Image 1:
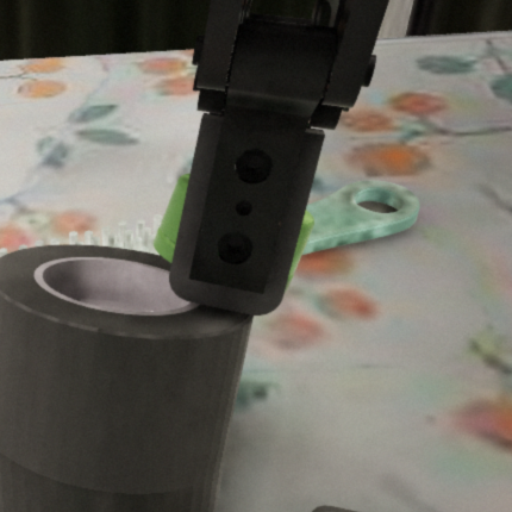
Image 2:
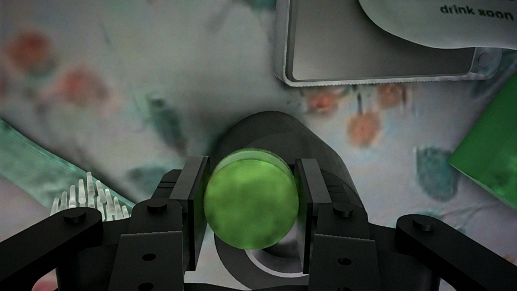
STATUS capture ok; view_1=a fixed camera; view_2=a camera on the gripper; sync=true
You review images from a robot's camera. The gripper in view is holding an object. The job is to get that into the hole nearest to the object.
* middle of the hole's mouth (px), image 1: (117, 283)
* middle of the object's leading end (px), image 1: (218, 264)
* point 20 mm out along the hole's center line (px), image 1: (130, 195)
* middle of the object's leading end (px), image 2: (252, 190)
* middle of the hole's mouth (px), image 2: (291, 236)
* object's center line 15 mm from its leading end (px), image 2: (251, 204)
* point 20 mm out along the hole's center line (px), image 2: (294, 269)
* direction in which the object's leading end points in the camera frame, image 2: [0.01, -0.18, 0.98]
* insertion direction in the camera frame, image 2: [0.01, -0.35, 0.94]
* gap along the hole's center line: 4 mm
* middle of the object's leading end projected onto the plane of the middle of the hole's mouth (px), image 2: (252, 186)
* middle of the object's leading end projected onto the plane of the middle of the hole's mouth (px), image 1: (215, 280)
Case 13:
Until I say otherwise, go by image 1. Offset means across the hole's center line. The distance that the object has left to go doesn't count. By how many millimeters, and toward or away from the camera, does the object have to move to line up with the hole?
14 mm toward the camera.
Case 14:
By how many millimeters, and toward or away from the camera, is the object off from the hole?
14 mm away from the camera.
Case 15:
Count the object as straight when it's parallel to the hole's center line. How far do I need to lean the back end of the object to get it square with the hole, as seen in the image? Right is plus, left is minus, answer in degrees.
-10°
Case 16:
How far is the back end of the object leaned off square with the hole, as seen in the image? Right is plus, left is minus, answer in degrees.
10°
